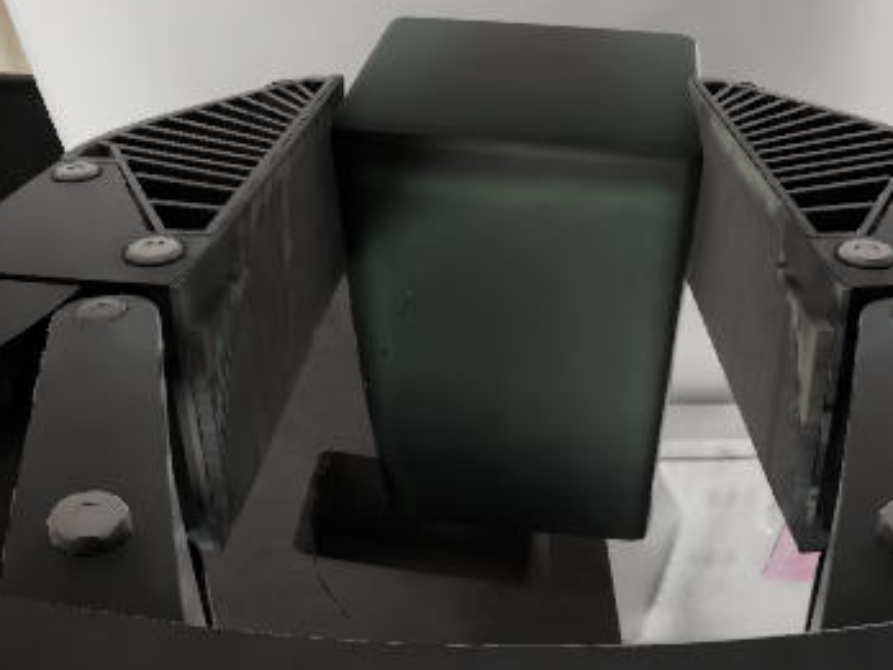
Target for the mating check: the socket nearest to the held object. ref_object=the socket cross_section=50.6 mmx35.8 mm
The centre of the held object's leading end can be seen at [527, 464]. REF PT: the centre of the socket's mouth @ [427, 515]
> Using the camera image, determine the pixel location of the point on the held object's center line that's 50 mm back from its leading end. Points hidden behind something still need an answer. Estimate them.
[528, 277]

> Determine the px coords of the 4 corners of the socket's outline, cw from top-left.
[319, 448], [544, 480], [552, 587], [290, 551]

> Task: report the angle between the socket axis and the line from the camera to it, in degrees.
51°

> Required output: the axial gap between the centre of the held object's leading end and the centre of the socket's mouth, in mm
19.6 mm

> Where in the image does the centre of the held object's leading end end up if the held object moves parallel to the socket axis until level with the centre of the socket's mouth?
[511, 539]

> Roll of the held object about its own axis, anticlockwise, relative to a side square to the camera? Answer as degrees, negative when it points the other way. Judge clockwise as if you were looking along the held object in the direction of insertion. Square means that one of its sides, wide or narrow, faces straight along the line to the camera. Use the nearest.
-7

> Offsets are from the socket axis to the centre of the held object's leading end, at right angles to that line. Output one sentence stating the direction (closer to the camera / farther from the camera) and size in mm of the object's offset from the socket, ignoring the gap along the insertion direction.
The object is 2.5 mm closer to the camera.

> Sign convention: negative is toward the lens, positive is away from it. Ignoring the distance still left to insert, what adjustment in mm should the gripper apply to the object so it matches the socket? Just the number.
2.5

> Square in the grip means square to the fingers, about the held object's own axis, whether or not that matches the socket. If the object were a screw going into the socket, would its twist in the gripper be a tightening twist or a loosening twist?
It would be a tightening twist of 8 degrees.

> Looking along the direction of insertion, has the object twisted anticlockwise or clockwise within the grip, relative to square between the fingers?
clockwise

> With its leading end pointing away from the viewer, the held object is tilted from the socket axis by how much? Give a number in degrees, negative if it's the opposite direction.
18

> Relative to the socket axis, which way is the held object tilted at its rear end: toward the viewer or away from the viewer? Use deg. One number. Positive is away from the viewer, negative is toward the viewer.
-18

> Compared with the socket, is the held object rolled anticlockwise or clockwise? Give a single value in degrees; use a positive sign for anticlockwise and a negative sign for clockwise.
-7

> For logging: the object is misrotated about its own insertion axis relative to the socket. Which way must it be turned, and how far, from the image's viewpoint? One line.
counterclockwise 7 degrees

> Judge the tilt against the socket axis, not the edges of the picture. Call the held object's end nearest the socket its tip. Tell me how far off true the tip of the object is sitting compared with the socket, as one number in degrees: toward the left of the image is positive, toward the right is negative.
-8°

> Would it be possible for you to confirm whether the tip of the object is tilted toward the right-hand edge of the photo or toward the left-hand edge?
It is tilted toward the right-hand edge.
